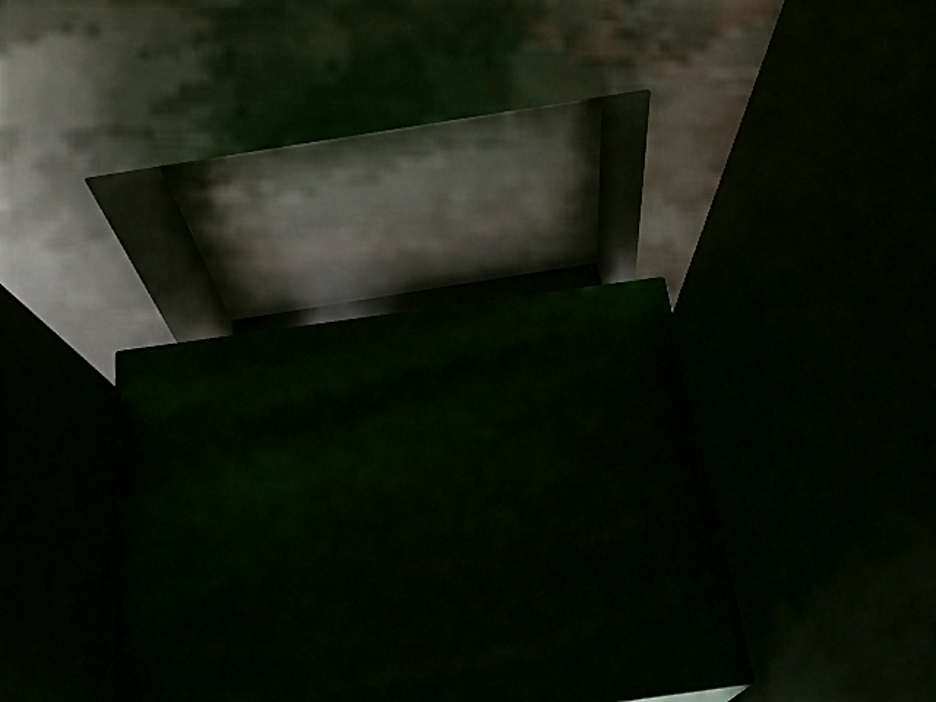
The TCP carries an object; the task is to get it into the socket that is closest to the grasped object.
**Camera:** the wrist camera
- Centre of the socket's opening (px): (405, 300)
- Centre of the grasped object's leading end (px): (417, 412)
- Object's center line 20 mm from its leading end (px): (445, 661)
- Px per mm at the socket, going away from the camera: 6.6
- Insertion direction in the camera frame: [-0.13, -0.84, 0.53]
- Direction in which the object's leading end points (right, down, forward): [-0.12, -0.91, 0.40]
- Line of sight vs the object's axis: 69°
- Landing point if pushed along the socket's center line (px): (402, 298)

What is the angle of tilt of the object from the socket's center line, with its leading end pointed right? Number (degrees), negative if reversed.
1

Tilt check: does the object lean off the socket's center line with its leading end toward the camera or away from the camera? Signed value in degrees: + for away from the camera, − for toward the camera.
-8

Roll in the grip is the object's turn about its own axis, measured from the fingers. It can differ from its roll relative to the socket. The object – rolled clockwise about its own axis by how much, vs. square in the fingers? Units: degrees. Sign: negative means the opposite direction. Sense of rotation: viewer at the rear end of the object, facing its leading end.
0
